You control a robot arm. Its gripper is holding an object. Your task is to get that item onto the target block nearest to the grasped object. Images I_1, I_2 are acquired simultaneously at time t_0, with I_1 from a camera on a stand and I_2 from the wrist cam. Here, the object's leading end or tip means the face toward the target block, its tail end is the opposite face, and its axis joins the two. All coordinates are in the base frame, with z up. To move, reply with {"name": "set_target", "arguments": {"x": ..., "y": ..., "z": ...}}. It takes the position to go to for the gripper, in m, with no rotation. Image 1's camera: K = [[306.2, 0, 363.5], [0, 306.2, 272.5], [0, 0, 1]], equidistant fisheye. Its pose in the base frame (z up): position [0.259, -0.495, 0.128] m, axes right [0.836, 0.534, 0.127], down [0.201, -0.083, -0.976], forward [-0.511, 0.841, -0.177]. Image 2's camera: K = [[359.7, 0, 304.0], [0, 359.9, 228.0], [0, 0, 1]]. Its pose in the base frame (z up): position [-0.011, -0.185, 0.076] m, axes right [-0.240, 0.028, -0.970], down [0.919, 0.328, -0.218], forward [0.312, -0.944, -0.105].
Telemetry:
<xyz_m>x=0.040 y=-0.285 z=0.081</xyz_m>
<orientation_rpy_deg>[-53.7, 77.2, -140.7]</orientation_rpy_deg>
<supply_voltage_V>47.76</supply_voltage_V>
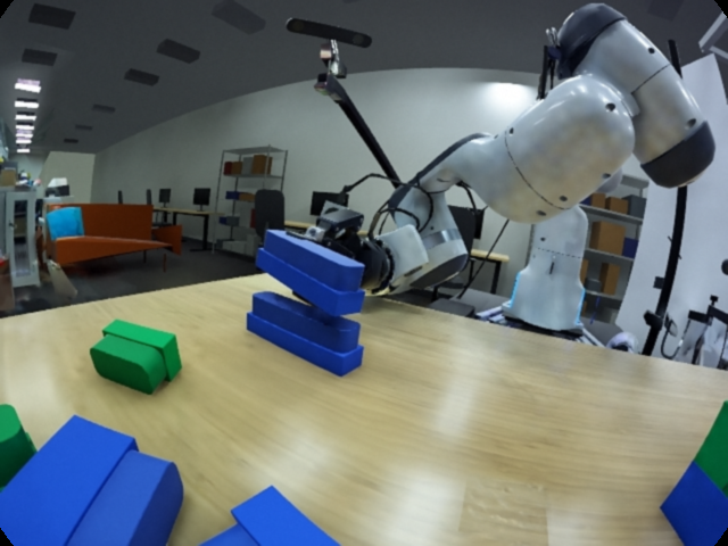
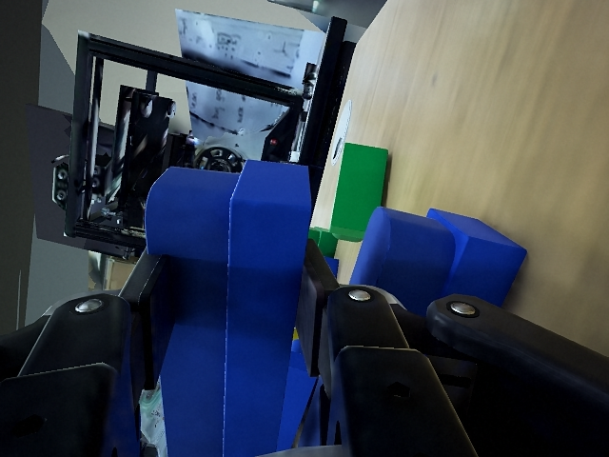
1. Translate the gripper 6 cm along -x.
{"name": "set_target", "arguments": {"x": -0.020, "y": -0.285, "z": 0.081}}
